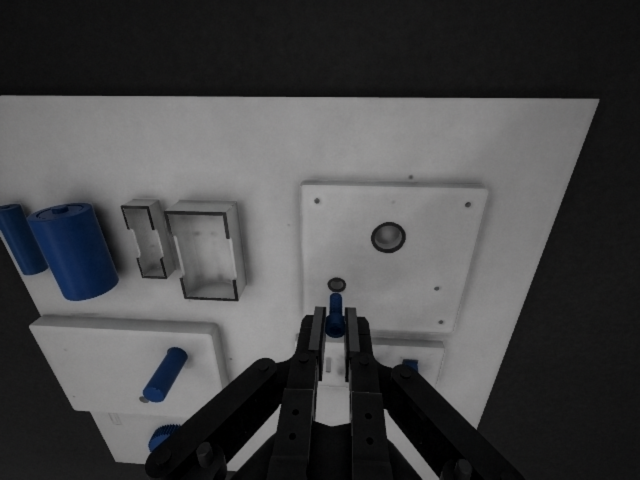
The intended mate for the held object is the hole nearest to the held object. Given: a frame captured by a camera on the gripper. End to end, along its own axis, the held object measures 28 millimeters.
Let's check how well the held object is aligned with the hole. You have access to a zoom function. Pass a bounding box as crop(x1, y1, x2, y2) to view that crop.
crop(280, 250, 380, 350)
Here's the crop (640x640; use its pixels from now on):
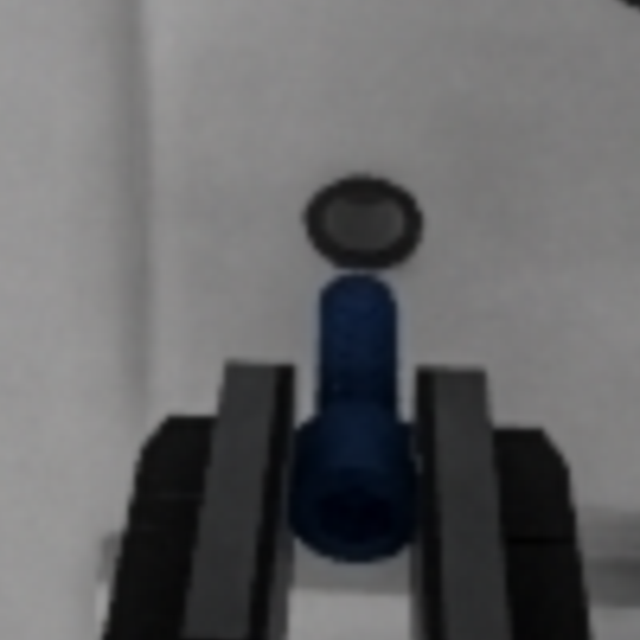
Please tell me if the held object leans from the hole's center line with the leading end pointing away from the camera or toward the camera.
Toward
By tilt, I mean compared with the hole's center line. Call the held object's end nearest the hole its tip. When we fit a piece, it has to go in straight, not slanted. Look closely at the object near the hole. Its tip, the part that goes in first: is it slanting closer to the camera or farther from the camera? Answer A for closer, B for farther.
A
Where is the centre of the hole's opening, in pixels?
(364, 224)
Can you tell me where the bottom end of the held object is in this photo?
(358, 302)
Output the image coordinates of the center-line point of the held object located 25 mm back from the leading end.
(353, 487)
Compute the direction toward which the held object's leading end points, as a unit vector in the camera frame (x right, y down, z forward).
[0.06, -0.52, 0.85]
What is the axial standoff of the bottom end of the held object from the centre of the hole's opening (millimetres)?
13.9 mm
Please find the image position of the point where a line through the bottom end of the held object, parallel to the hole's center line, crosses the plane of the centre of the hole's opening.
(360, 225)
